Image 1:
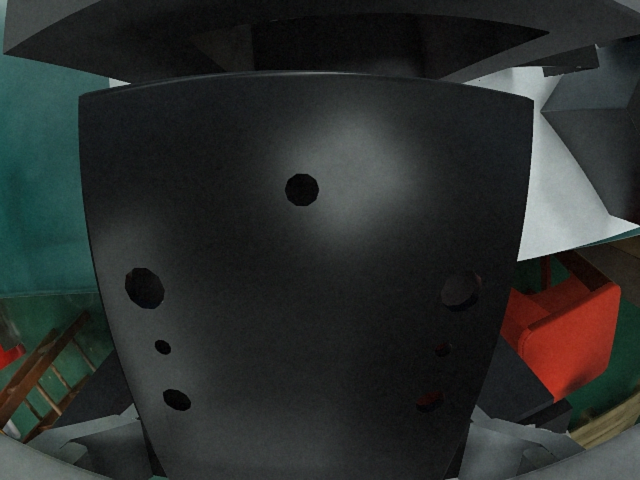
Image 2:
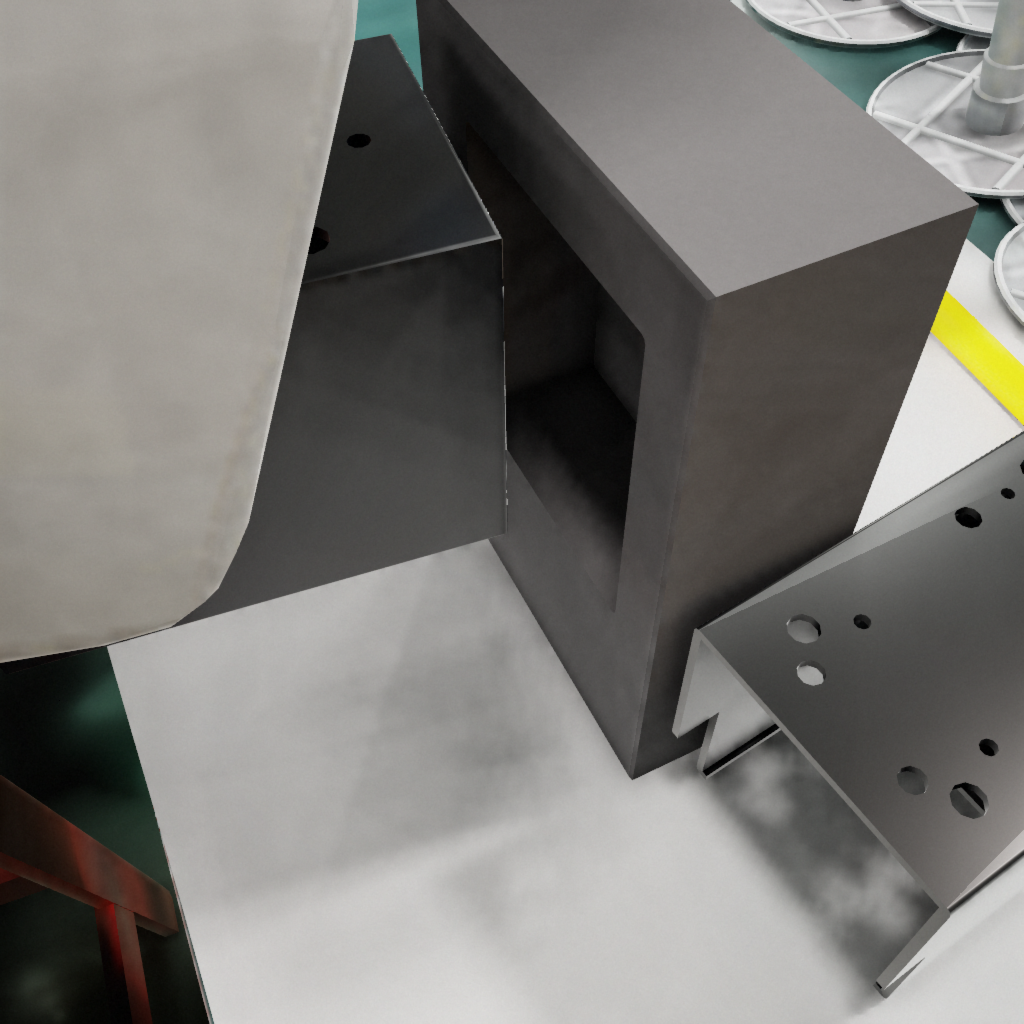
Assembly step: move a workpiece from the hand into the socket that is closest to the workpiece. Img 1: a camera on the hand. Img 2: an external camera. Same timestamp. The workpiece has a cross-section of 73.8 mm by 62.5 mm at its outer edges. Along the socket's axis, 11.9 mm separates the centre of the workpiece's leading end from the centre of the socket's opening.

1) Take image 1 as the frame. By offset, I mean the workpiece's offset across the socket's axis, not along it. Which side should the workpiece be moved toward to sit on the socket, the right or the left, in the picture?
right
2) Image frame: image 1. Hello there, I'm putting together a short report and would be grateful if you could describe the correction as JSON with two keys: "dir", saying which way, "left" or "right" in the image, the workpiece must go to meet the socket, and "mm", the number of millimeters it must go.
{"dir": "right", "mm": 13.4}
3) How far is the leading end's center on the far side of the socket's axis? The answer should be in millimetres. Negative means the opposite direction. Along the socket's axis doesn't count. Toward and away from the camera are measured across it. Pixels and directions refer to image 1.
-16.1
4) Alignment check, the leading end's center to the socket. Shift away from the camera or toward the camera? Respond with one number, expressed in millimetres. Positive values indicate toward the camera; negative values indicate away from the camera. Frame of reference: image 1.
-16.1
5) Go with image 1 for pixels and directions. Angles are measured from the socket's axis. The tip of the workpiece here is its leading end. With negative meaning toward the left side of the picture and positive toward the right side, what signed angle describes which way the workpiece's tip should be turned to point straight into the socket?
-7°
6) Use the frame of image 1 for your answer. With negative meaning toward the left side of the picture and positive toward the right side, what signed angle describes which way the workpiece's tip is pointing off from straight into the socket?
+7°
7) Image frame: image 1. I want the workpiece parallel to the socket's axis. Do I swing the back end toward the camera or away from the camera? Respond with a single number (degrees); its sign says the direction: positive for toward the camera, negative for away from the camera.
-1
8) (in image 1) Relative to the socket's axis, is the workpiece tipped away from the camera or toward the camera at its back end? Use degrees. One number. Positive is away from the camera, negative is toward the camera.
-1
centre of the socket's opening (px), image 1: (357,65)
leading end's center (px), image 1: (306,105)
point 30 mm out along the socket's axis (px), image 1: (368,172)
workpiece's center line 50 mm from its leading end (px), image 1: (305,309)
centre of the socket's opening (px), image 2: (544,380)
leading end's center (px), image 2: (454,295)
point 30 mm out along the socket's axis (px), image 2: (403,431)
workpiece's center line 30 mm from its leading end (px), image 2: (299,332)
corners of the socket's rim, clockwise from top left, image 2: (465,118), (645,339), (614,615), (479,407)
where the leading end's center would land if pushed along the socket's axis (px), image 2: (510,277)
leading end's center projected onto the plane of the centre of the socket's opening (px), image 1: (301,55)
